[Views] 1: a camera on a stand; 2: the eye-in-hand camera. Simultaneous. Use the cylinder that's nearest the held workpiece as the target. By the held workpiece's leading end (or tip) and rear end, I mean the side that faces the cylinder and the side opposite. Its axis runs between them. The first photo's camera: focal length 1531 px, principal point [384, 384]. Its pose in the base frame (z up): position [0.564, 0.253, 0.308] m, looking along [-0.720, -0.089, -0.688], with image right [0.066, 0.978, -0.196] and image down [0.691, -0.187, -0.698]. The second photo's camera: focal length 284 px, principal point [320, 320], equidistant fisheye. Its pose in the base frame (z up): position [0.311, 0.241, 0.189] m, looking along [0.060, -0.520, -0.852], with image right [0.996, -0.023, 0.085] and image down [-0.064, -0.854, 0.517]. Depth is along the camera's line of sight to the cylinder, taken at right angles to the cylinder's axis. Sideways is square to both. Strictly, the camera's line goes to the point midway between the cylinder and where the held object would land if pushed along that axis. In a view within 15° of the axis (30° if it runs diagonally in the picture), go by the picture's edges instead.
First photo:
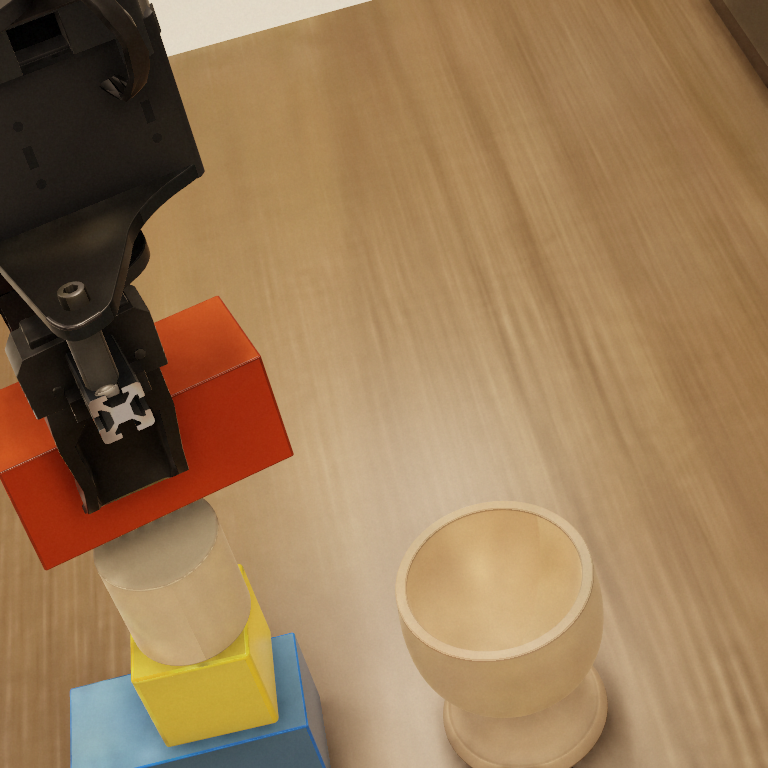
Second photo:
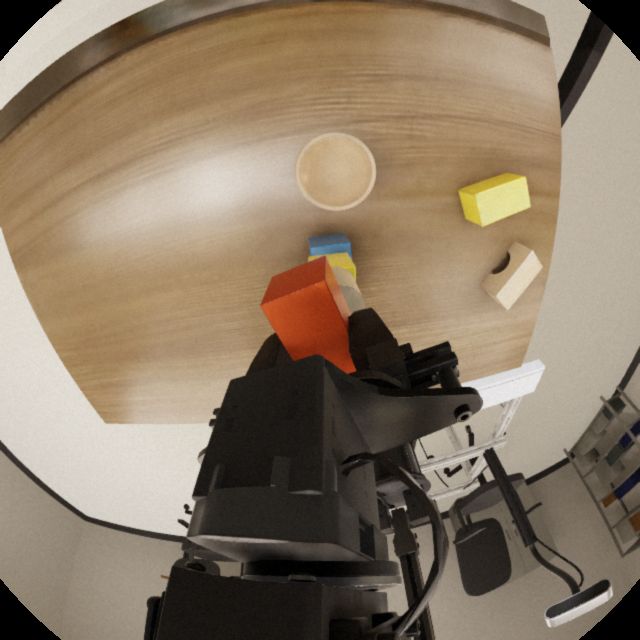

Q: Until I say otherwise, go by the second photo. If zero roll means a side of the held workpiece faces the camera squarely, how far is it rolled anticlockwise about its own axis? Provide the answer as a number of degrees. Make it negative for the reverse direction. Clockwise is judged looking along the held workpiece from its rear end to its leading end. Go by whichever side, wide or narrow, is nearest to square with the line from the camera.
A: 23

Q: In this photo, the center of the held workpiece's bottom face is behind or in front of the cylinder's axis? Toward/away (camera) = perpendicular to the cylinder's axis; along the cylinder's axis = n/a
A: in front

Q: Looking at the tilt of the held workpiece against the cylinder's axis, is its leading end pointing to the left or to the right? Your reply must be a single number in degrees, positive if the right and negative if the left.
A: 5

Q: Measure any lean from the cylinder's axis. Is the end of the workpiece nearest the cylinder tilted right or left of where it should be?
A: right

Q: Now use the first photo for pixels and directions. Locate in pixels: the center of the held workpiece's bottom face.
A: [153, 476]

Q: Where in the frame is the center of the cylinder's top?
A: [155, 537]

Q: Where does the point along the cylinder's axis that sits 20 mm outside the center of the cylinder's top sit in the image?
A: [128, 480]

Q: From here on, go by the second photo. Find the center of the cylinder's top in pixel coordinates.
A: [339, 309]

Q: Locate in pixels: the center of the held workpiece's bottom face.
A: [322, 315]

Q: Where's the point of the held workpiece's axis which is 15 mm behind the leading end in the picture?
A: [321, 331]

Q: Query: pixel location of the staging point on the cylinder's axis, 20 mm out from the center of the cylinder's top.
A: [344, 328]

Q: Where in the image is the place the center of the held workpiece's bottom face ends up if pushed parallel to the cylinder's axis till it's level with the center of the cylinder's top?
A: [320, 307]

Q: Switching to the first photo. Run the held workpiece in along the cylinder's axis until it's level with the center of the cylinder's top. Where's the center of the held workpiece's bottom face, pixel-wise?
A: [164, 501]
